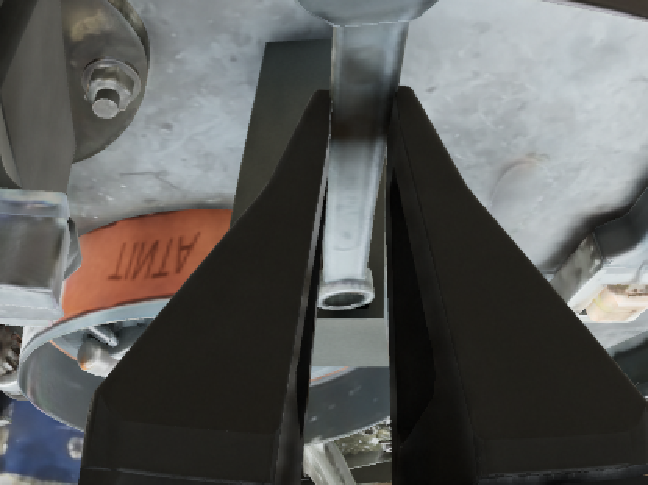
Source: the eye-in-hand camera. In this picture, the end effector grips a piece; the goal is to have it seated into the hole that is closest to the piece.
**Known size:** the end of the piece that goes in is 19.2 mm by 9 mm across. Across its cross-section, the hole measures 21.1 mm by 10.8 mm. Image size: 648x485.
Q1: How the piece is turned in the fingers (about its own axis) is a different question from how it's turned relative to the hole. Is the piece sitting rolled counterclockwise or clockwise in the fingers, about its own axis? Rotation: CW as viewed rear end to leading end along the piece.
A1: Counterclockwise

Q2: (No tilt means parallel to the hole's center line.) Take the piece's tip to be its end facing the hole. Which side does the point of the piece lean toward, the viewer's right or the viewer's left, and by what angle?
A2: The viewer's left, 5.9°

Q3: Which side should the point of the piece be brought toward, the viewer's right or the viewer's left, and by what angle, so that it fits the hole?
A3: The viewer's right, 5.9°

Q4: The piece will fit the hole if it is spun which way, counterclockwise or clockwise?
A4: clockwise

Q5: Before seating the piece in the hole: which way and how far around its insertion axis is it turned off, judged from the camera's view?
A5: counterclockwise 8.5°

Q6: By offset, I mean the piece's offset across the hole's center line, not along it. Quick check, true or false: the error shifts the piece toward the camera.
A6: True

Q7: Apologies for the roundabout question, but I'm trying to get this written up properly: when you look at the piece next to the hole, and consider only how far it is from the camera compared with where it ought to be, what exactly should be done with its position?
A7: Move it farther from the camera

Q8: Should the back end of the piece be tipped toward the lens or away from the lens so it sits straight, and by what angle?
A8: Away from the lens, 11.5°

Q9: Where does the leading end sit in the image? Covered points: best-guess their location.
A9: (341, 297)

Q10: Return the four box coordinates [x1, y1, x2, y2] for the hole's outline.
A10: [306, 280, 369, 309]

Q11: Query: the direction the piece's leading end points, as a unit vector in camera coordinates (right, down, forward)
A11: [-0.06, 0.50, 0.86]

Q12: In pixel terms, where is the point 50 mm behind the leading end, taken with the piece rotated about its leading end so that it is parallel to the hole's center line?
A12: (322, 208)
